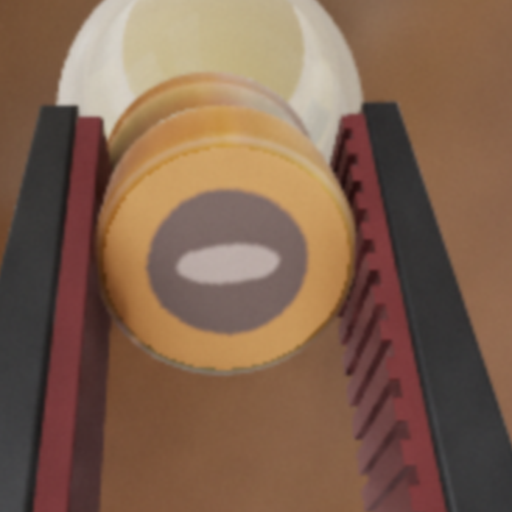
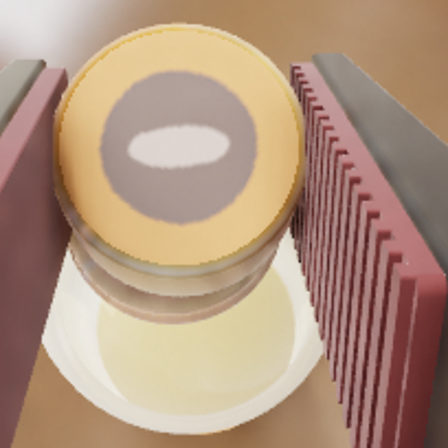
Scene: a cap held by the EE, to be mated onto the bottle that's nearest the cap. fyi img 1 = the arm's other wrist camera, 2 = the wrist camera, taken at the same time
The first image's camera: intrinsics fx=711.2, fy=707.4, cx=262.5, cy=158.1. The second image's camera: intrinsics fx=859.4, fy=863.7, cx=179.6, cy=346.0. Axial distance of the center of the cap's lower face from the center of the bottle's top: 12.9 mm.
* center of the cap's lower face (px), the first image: [223, 219]
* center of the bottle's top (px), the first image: [210, 189]
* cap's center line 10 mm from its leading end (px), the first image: [226, 250]
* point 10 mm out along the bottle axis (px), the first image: [210, 213]
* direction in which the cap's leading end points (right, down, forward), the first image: [-0.09, -0.30, 0.95]
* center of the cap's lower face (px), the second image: [180, 178]
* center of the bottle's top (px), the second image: [171, 205]
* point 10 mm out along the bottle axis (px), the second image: [167, 186]
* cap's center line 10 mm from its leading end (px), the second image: [179, 155]
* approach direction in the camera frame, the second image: [0.04, 0.11, 0.99]
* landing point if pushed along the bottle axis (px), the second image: [183, 204]
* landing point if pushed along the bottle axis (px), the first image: [222, 188]
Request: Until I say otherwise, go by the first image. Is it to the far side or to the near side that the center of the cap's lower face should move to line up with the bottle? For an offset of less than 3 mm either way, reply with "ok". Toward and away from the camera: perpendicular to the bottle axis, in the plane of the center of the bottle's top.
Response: ok
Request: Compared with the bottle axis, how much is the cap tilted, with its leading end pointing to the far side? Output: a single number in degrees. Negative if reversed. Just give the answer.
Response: -1
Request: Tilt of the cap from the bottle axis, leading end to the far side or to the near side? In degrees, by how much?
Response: 1 deg to the near side
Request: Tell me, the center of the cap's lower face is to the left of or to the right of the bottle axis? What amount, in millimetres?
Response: 1.9 mm right
